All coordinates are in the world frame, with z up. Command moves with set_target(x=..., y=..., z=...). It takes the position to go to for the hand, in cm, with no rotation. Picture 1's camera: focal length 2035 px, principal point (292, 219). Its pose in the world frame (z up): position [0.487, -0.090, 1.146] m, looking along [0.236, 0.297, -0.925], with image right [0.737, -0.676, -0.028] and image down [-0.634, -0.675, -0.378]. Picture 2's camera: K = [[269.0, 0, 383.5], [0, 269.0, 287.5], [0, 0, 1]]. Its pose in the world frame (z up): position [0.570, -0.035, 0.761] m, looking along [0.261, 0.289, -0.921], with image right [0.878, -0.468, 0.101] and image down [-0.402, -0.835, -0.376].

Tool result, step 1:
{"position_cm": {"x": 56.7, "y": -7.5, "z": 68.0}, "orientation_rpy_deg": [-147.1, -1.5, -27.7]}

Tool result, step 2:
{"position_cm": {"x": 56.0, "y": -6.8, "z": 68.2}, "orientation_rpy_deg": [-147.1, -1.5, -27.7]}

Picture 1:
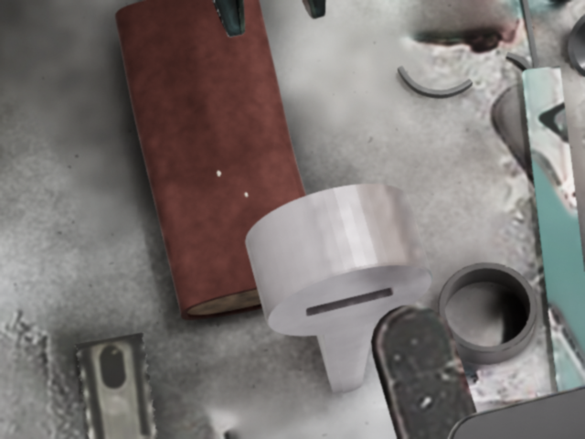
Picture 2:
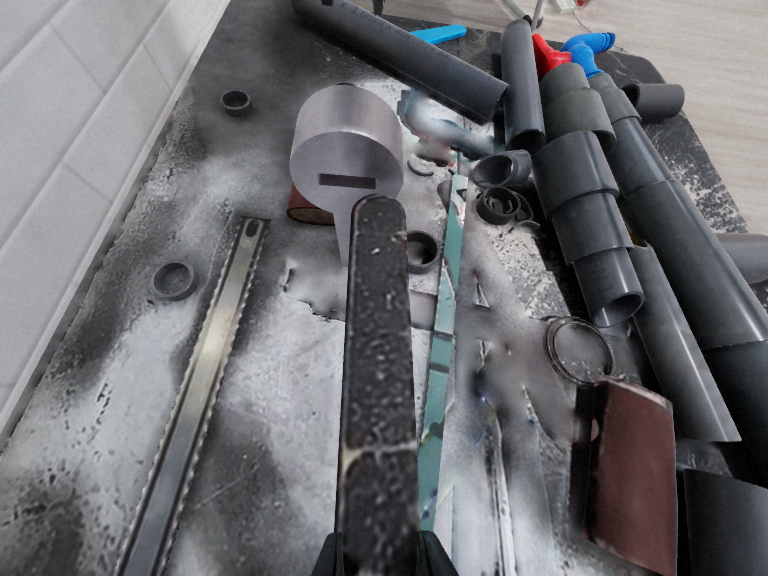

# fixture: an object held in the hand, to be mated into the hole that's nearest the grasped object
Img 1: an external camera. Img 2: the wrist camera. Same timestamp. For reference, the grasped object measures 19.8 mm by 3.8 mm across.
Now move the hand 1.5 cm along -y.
set_target(x=56.0, y=-8.3, z=68.2)
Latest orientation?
[-147.1, -1.5, -27.7]
